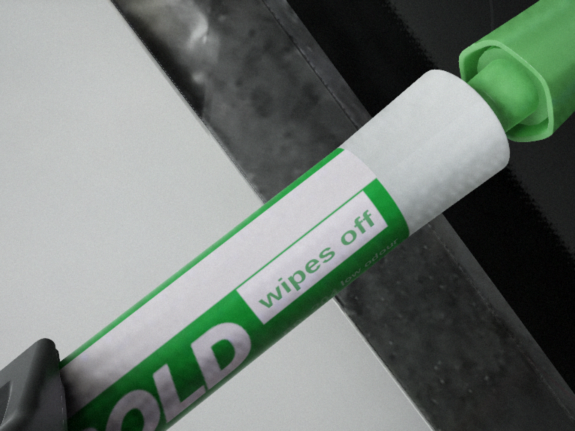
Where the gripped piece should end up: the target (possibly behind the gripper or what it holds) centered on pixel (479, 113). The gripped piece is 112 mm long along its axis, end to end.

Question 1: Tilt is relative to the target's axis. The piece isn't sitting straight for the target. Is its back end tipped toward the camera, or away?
Away
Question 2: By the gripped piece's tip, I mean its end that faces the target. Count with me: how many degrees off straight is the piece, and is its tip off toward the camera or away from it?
5 degrees, toward the camera.
